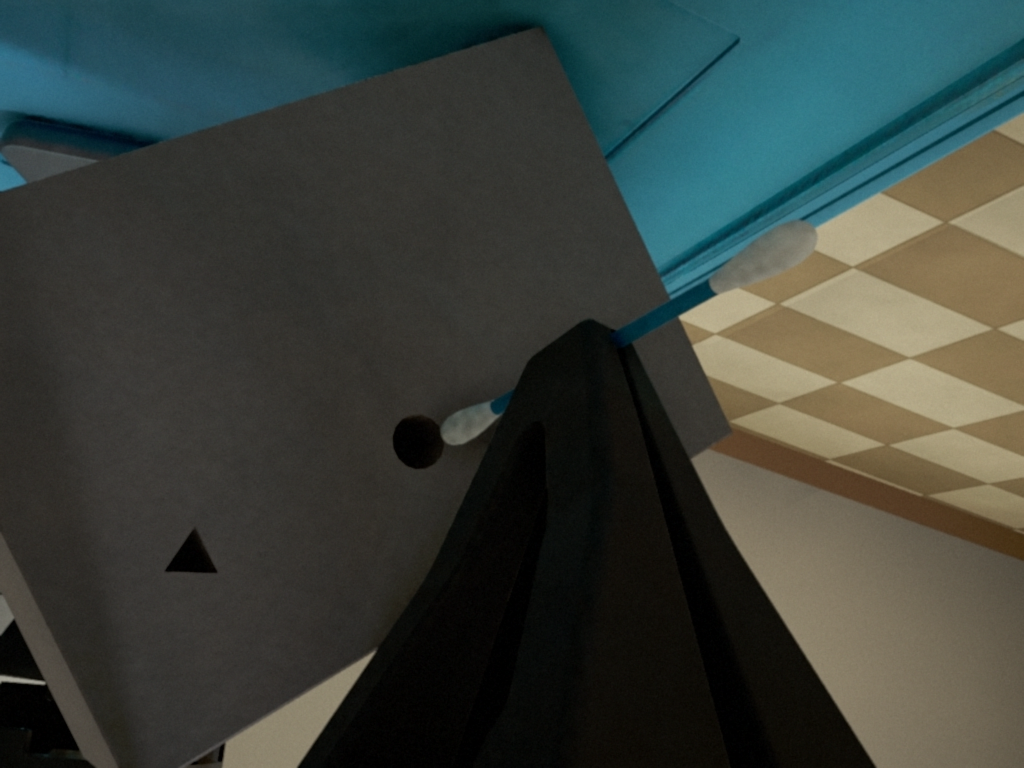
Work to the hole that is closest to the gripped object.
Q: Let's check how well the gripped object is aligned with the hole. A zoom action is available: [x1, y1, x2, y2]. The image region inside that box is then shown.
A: [370, 340, 540, 510]
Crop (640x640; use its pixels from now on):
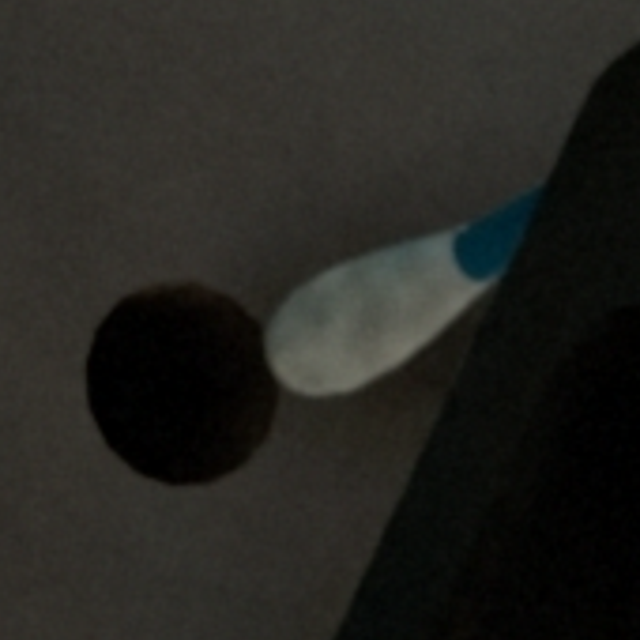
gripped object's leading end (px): (290, 358)
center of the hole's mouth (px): (183, 382)
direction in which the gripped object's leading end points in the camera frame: [-0.55, 0.32, 0.77]
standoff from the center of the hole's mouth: 1.05 cm
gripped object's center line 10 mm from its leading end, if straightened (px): (394, 323)
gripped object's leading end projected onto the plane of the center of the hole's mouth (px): (192, 391)
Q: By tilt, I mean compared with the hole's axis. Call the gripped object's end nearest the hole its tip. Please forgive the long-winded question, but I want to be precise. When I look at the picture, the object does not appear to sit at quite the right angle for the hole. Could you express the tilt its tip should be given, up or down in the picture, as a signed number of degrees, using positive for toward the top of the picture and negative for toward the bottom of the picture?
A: +6°
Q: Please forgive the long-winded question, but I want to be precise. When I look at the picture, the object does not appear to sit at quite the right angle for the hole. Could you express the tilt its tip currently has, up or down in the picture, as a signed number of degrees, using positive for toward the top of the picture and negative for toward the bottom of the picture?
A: -6°
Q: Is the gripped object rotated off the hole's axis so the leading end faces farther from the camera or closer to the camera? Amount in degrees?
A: 9° closer
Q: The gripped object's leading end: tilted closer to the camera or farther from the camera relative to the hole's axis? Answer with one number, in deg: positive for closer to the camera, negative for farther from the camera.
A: 9
